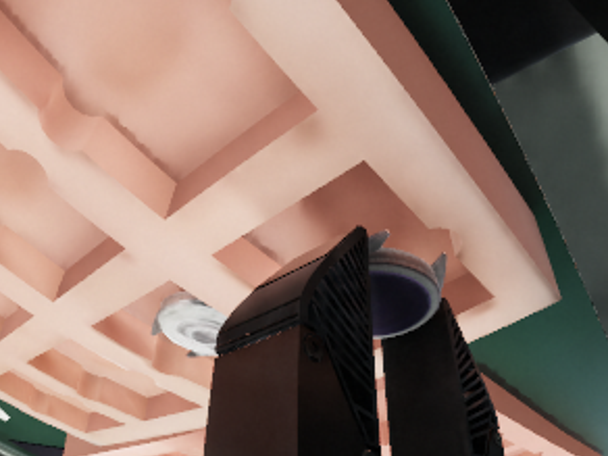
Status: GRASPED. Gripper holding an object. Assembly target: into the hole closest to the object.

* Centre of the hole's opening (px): (362, 281)
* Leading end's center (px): (371, 281)
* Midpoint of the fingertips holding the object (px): (374, 279)
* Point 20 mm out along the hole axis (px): (366, 334)
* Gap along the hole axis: 1.6 mm
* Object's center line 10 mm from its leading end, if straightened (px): (373, 307)
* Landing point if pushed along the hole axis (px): (371, 277)

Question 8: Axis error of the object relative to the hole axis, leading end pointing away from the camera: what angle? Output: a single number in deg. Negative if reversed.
1
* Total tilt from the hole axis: 1 deg
